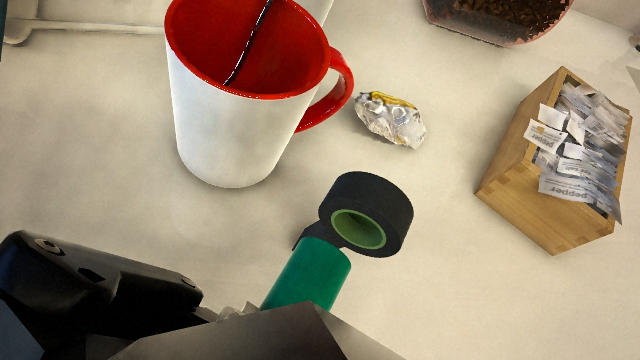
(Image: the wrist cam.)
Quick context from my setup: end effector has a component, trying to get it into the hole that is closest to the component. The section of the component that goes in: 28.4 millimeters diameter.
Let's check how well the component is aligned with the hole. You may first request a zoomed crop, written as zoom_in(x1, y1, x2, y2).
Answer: zoom_in(260, 130, 480, 350)
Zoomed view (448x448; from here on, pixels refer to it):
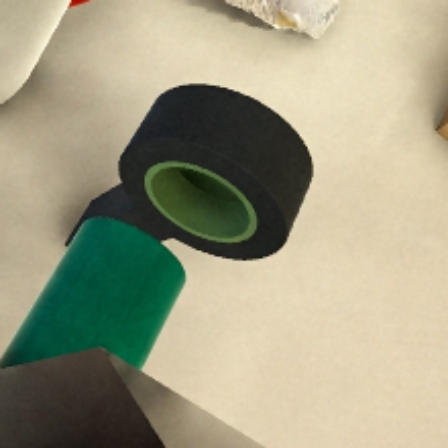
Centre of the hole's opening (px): x=199, y=203
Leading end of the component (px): x=134, y=252
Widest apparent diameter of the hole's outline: 108 px
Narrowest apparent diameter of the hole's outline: 55 px
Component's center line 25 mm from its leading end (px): x=83, y=343
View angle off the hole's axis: 59 degrees
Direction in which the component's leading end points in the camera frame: [0.47, -0.72, 0.52]
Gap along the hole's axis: 27.9 mm
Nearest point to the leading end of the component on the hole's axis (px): x=155, y=288
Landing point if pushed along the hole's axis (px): x=181, y=166
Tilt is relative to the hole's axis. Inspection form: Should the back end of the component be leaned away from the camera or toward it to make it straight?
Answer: The back end should be leaned 3° toward the camera.
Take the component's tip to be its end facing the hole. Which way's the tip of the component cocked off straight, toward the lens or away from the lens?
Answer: Toward
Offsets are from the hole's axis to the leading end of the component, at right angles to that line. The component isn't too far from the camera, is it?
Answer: No, it isn't.
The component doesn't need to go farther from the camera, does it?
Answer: Yes, it does.
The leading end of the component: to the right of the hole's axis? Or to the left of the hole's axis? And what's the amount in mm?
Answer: Left, 8.7 mm
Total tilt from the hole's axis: 3 degrees
